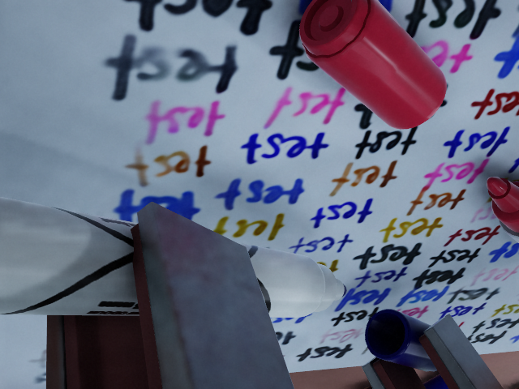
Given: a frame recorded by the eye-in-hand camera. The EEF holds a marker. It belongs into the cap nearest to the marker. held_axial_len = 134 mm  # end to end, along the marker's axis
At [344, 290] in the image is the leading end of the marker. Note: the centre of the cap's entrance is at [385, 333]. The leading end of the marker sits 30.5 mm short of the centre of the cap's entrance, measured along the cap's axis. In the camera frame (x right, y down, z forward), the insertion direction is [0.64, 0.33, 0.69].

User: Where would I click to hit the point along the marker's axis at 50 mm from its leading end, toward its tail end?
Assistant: [246, 280]

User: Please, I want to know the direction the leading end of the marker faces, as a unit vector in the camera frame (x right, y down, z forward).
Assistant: [0.55, 0.17, 0.82]

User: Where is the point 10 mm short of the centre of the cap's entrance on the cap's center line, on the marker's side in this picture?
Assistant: [369, 328]

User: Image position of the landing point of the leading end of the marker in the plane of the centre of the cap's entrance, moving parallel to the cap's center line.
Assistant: [396, 311]

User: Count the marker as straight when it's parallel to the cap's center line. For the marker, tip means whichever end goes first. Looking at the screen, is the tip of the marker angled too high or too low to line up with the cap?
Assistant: Too high

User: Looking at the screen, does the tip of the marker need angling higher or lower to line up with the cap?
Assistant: Lower

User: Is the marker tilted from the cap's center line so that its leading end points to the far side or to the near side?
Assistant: Far side

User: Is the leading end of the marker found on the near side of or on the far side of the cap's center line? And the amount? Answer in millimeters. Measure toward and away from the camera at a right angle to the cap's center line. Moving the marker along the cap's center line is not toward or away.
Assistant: Near side, 0.9 mm

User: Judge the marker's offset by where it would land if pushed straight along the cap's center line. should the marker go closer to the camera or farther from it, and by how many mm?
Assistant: farther from the camera, 0.9 mm

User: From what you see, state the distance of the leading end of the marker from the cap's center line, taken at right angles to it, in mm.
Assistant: 7.9 mm
